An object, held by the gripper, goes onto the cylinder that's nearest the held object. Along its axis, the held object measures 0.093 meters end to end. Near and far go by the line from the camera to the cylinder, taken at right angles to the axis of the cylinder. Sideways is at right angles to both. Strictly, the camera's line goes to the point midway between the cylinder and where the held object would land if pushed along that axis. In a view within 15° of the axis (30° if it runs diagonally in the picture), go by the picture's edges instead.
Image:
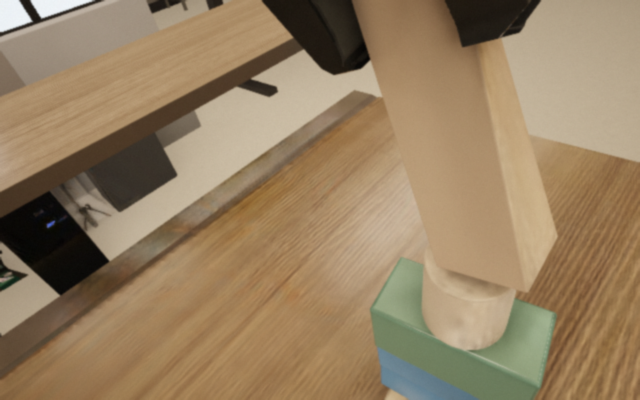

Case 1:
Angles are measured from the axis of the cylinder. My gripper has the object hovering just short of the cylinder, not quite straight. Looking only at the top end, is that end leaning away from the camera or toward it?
Away from the camera.
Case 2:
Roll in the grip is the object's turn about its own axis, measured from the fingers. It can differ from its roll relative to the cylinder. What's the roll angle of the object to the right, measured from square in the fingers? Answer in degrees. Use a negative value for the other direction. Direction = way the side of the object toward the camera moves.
-1.3
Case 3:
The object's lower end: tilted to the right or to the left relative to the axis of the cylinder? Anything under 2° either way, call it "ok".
right
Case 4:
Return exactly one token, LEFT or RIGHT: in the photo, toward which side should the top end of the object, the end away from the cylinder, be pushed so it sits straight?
RIGHT
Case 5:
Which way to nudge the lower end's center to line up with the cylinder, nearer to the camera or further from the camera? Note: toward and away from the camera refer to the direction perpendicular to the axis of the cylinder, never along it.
further
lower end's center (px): x=493, y=256
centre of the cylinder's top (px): x=470, y=260
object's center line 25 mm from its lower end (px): x=470, y=189
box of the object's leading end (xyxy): [436, 228, 557, 294]
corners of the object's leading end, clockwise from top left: x=466, y=228, x=557, y=244, x=528, y=294, x=436, y=267
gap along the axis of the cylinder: 8.3 mm
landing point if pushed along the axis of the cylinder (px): x=489, y=274
